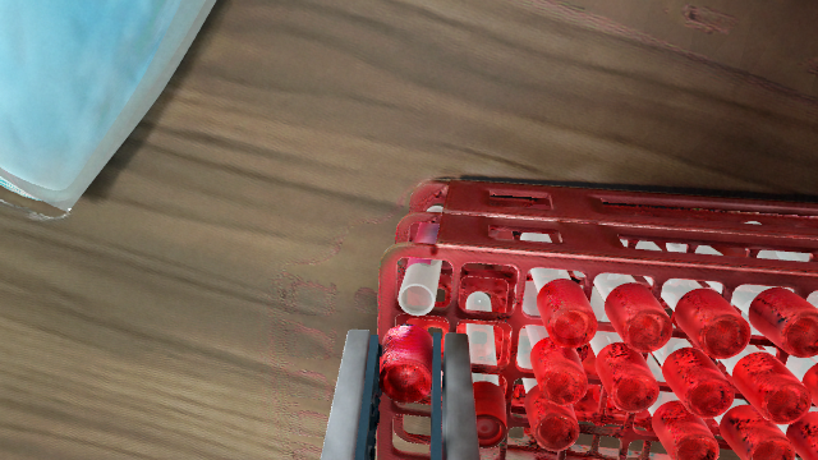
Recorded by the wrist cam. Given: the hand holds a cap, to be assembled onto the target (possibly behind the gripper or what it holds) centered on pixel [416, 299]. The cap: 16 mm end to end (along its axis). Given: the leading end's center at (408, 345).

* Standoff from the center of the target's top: 0.0183 m
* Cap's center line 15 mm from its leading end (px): (405, 379)
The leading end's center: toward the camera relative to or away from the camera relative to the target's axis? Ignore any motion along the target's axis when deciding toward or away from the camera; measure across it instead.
Away
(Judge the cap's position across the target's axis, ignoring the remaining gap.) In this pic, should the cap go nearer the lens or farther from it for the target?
Nearer
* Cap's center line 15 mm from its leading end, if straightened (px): (400, 378)
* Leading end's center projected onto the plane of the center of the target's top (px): (416, 312)
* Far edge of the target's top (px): (412, 315)
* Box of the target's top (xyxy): [397, 283, 435, 316]
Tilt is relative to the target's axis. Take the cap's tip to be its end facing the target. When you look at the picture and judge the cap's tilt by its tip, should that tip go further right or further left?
The tip should go further right.
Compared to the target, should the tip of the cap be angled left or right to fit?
Right.
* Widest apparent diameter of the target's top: 38 px
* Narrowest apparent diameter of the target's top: 33 px
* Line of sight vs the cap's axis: 34.4°
